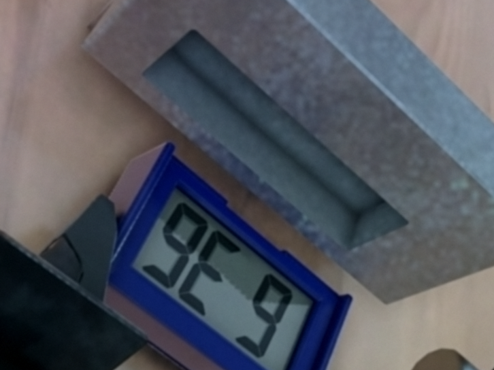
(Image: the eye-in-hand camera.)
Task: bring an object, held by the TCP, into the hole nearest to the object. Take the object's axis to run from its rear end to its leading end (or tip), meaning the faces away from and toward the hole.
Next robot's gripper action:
Tilt the object's rear end 2.3° right and 8.8° to the near side, pivoting on its leading end. Turn it 3.3° counterclockwise, as seen from its rear end. Shift the object 26 mm to the near side. Then slide it straight in.
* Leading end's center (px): (245, 229)
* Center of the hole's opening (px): (276, 149)
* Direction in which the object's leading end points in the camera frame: [0.41, -0.77, 0.50]
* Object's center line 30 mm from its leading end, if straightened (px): (202, 331)
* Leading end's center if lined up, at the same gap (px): (272, 159)
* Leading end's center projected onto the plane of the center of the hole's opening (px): (249, 219)
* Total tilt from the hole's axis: 9.1°
